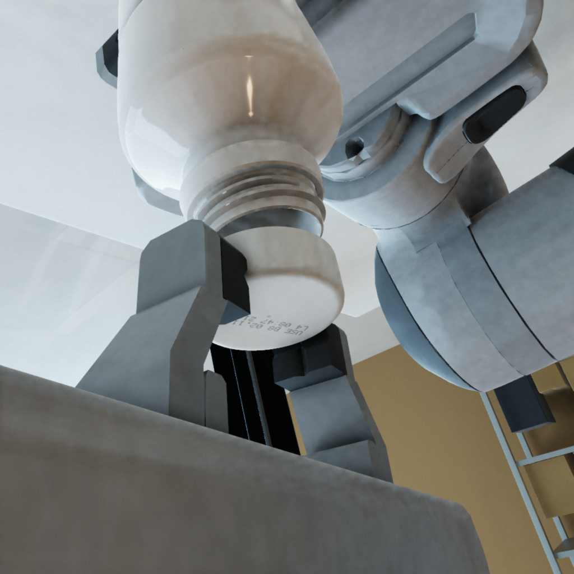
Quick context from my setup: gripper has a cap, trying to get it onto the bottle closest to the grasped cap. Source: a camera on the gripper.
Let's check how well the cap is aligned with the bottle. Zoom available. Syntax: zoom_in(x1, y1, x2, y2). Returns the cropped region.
zoom_in(120, 120, 350, 350)
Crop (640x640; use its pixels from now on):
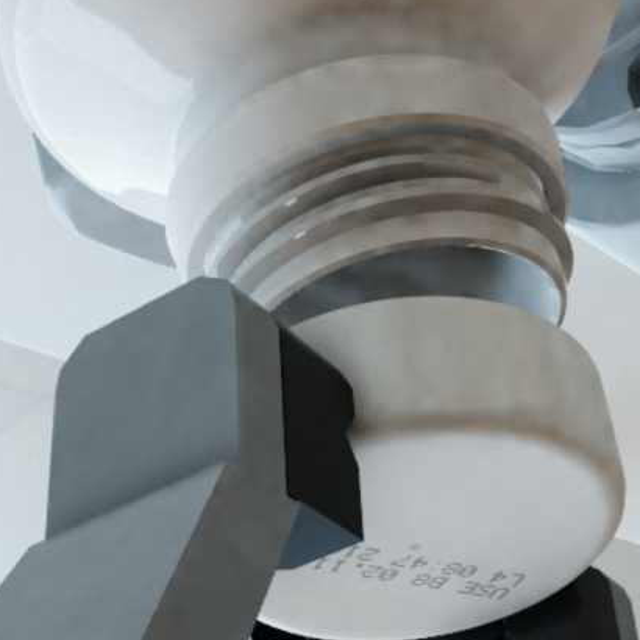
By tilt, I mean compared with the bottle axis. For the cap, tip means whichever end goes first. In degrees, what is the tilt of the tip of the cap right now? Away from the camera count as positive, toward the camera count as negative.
+8.3°
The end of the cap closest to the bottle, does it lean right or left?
It leans right.
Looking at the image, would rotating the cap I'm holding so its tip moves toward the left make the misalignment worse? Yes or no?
No
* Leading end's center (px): (399, 429)
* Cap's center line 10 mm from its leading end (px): (414, 519)
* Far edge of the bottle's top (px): (422, 419)
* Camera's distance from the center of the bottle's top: 13.6 cm
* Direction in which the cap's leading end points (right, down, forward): [-0.16, -0.82, 0.55]
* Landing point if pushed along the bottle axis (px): (379, 350)
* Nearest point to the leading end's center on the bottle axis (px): (424, 422)
